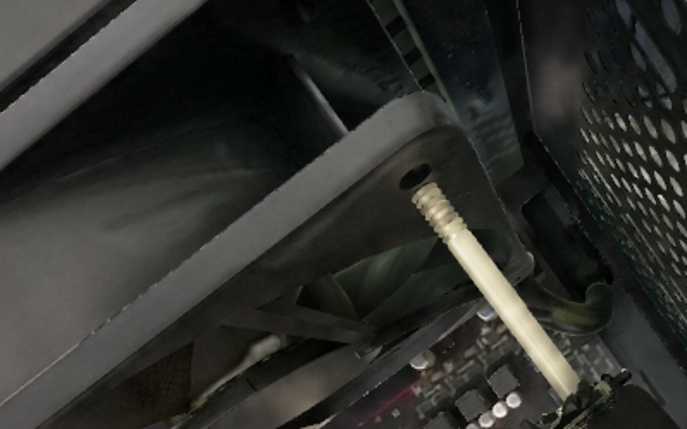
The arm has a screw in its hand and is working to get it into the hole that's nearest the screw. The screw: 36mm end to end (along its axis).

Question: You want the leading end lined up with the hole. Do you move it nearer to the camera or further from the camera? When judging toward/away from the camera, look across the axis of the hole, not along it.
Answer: Nearer

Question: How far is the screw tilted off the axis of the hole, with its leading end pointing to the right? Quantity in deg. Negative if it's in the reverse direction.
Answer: -0.7

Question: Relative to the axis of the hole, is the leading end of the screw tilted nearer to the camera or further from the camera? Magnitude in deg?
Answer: Nearer, 0.5°
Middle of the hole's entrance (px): [415, 176]
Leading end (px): [421, 189]
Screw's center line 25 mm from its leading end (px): [552, 364]
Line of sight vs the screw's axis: 70.3°
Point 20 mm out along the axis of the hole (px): [524, 326]

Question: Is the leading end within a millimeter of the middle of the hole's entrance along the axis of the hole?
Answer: Yes
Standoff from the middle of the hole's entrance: 0.0004 m
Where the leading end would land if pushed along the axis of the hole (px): [419, 186]
